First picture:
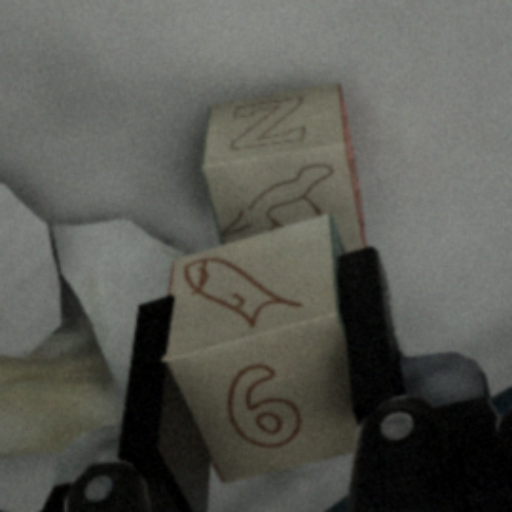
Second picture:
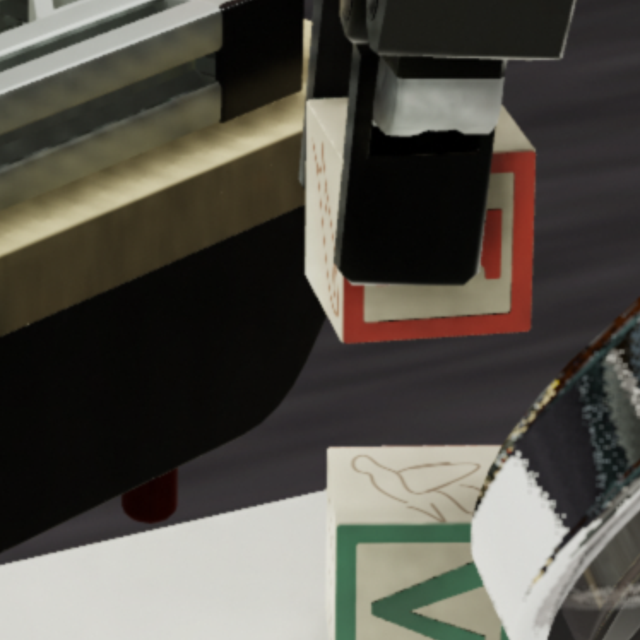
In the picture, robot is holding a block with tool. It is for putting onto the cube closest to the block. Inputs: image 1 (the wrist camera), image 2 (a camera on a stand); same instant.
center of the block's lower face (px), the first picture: (277, 299)
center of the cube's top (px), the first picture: (286, 216)
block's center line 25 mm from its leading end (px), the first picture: (277, 387)
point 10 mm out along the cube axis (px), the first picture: (286, 242)
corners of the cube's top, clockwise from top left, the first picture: (199, 167), (347, 142), (369, 263), (230, 284)
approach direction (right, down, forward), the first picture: [0.12, -0.55, 0.82]
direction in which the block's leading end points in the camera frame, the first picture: [0.11, -0.55, 0.83]
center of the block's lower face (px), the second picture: (415, 303)
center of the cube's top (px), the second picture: (424, 483)
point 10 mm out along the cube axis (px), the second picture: (425, 425)
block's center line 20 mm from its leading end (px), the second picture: (418, 182)
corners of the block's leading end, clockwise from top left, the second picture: (304, 275), (486, 263), (531, 332), (341, 345)
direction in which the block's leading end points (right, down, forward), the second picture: [0.02, 0.92, 0.38]
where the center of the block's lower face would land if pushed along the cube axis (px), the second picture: (412, 486)
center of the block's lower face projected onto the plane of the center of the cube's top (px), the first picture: (279, 209)
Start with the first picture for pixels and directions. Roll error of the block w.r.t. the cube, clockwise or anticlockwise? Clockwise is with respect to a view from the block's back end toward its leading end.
anticlockwise
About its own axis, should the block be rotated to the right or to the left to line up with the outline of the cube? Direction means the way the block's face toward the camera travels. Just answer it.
right
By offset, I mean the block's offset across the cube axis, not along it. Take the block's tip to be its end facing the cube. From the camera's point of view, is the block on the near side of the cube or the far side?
The near side.
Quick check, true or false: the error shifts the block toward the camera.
True
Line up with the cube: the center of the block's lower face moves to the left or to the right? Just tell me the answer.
right
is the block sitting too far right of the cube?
no
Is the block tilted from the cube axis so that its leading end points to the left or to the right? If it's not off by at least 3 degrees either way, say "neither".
neither
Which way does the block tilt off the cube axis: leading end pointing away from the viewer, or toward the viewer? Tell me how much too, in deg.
0 degrees
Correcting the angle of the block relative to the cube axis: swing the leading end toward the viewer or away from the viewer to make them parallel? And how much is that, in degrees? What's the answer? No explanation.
0 degrees
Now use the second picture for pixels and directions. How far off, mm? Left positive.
1.8 mm
